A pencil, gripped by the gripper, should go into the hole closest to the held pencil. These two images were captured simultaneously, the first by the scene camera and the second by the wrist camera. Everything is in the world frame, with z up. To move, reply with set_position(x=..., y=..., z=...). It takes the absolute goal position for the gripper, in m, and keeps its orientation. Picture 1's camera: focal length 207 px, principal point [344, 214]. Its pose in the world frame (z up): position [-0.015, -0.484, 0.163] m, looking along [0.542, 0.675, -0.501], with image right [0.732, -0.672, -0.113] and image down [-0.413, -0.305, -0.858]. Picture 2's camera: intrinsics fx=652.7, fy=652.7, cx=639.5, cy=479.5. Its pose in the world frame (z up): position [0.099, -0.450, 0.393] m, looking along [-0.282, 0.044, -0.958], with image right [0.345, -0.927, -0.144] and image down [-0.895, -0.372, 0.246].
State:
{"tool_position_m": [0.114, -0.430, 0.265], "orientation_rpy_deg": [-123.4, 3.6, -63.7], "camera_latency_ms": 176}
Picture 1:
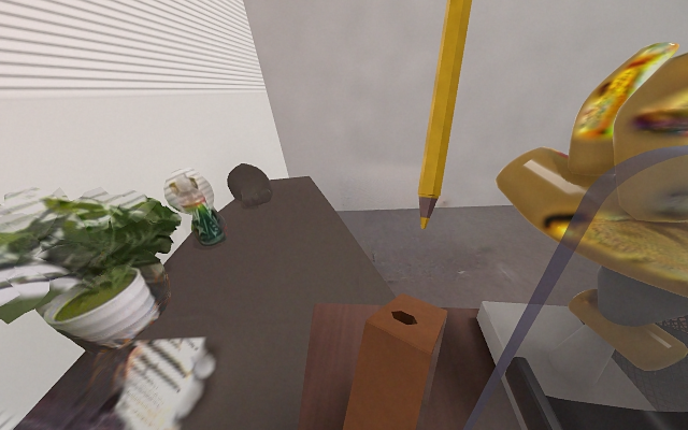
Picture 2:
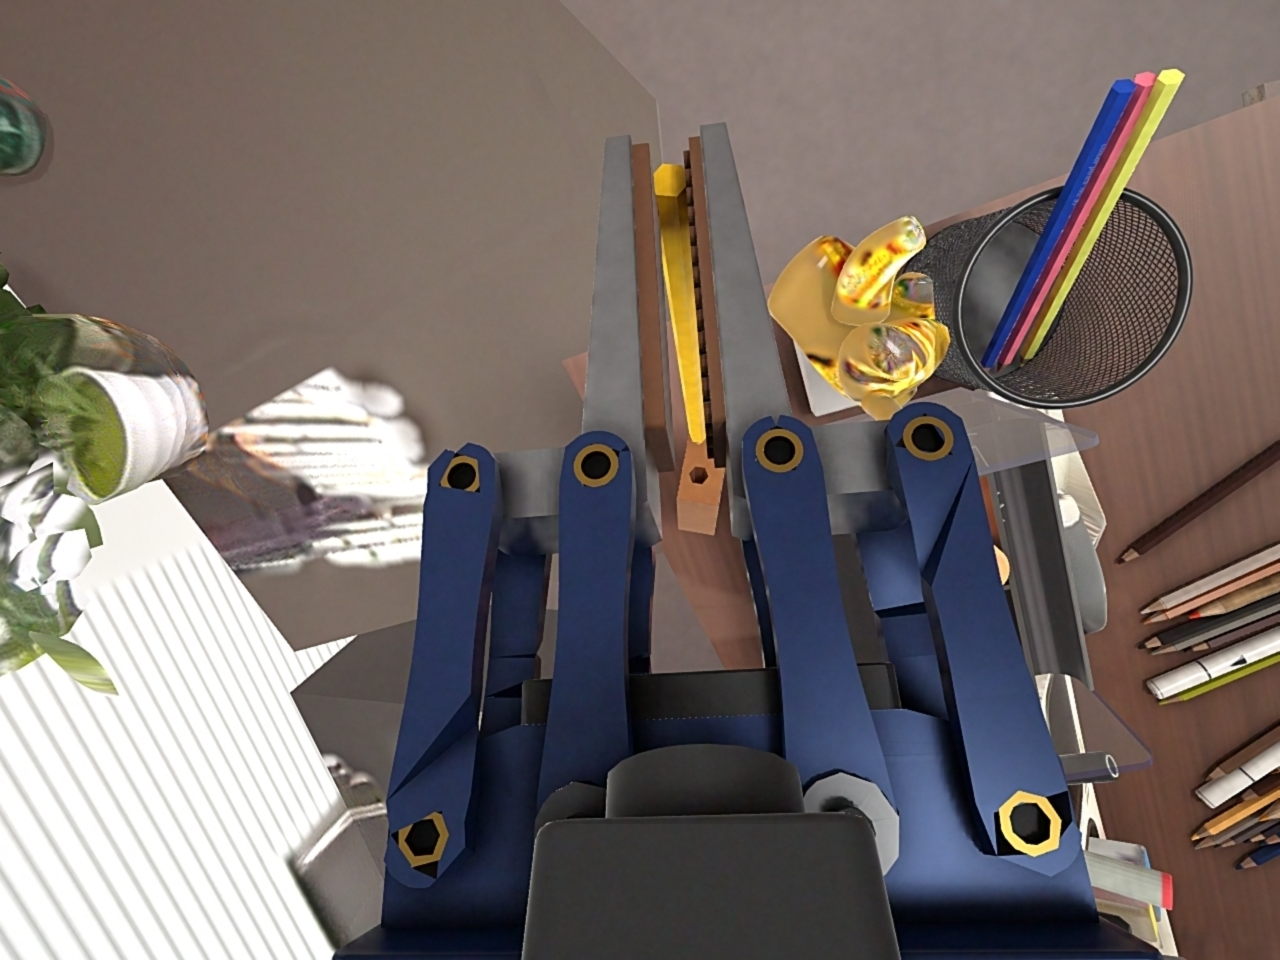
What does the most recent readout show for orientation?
[-123.4, 3.6, -63.7]
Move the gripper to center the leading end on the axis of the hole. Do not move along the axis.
set_position(x=0.112, y=-0.431, z=0.267)
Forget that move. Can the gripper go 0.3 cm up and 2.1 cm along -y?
set_position(x=0.114, y=-0.451, z=0.268)
